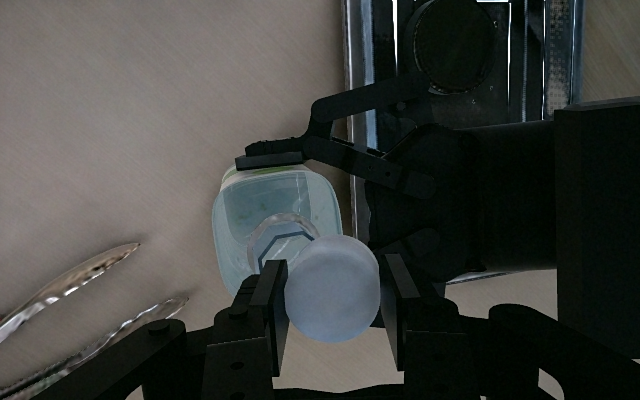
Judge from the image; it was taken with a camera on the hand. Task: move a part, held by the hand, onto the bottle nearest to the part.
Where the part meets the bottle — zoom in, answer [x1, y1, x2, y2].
[200, 160, 420, 380]
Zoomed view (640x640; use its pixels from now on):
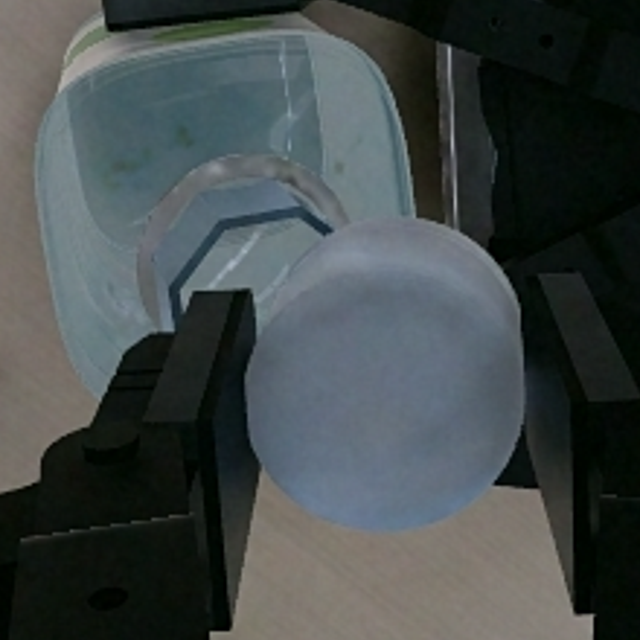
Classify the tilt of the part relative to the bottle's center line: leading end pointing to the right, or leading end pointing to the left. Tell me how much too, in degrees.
right, 16.3°
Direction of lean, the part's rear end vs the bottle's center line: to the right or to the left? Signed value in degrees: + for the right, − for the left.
-16.3
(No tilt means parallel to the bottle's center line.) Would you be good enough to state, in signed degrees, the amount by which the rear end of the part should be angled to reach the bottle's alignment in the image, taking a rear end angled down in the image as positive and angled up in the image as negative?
-2.5°
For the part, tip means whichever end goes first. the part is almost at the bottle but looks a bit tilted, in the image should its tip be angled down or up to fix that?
its tip should be angled down.
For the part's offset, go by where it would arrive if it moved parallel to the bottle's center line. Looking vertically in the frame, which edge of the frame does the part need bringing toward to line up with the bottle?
The top edge
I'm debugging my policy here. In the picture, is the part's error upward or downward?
Downward
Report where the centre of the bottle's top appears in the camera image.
(273, 308)
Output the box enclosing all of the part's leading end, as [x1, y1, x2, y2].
[266, 215, 522, 456]
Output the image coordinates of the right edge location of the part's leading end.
(523, 340)
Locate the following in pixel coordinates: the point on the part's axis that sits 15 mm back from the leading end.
(397, 387)
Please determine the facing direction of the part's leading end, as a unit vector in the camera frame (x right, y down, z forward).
[0.01, -0.21, 0.98]
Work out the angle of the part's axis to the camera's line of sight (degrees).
21.5°
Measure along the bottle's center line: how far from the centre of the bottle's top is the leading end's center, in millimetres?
8.6 mm
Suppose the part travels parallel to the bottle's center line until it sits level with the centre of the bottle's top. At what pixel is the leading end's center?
(375, 317)
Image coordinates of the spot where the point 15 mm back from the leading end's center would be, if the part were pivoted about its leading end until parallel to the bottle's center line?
(434, 380)
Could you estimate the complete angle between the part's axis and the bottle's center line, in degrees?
16.5°
